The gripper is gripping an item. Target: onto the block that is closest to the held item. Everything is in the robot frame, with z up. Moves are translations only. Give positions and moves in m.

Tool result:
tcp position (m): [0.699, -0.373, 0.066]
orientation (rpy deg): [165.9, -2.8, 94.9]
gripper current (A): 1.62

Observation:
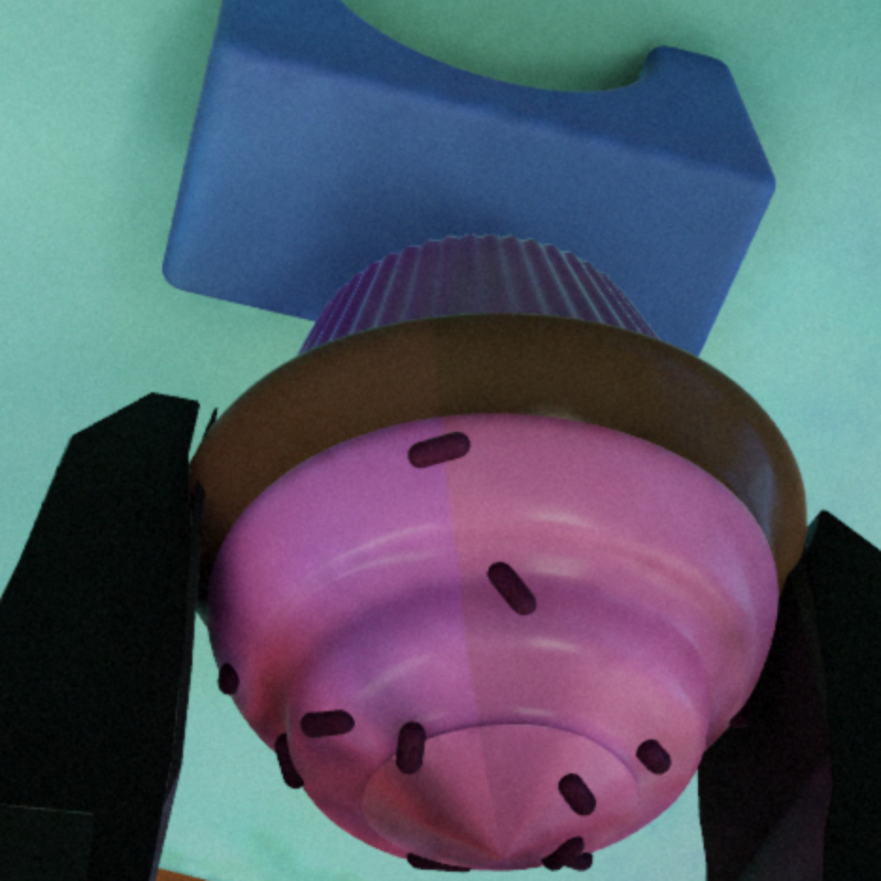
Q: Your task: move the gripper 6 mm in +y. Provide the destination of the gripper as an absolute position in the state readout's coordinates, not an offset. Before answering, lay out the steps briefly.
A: Now at [0.699, -0.373, 0.066]
Move by [0.000, 0.006, 0.000]
x: 0.699 + 0.000 = 0.699
y: -0.373 + 0.006 = -0.367
z: 0.066 + 0.000 = 0.066
Answer: [0.699, -0.367, 0.066]
